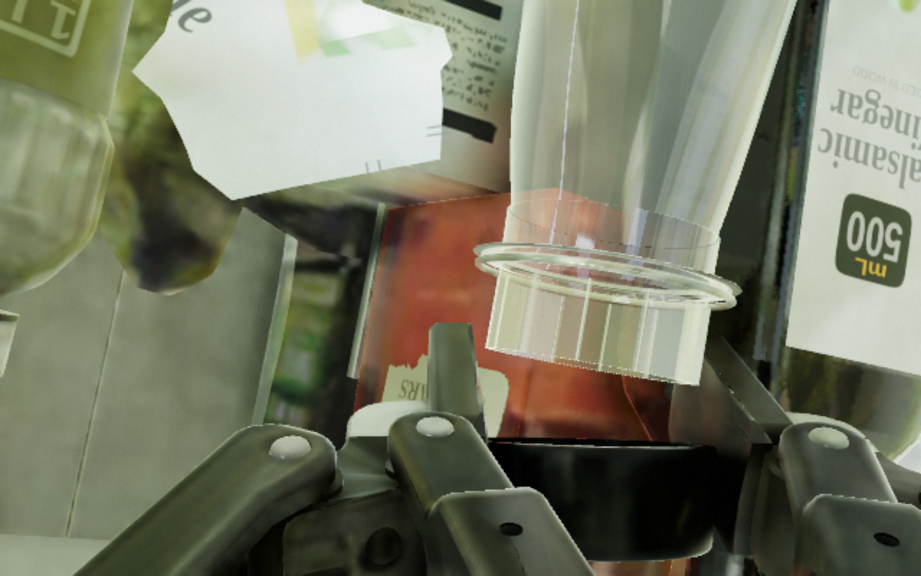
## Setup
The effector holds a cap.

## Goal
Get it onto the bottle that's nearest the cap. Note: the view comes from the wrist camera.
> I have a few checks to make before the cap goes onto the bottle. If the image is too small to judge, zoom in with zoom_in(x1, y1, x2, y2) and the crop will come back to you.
zoom_in(430, 96, 910, 576)
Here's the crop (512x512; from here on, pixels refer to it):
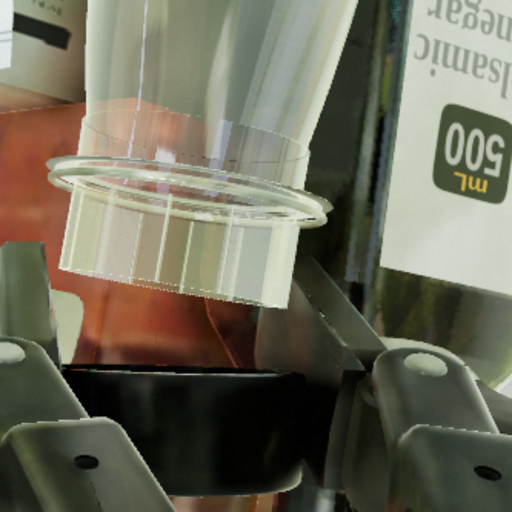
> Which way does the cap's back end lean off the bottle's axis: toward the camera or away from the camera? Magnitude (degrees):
toward, 1°
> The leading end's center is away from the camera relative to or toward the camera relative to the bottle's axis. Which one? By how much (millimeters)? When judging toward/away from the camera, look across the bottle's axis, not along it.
Hard to tell from this view: somewhere between 9.0 mm toward and 21.0 mm away. I'd look again from closer, or from another side.
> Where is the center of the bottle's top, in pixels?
(169, 287)
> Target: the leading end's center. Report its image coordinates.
(166, 368)
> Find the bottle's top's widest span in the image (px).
229 px
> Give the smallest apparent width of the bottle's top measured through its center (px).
8 px
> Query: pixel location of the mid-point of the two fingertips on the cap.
(147, 295)
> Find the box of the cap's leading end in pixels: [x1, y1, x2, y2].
[32, 362, 305, 375]
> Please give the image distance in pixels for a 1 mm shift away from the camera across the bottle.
0.2
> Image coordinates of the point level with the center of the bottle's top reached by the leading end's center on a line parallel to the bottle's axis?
(179, 289)
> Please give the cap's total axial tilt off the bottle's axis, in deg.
9°
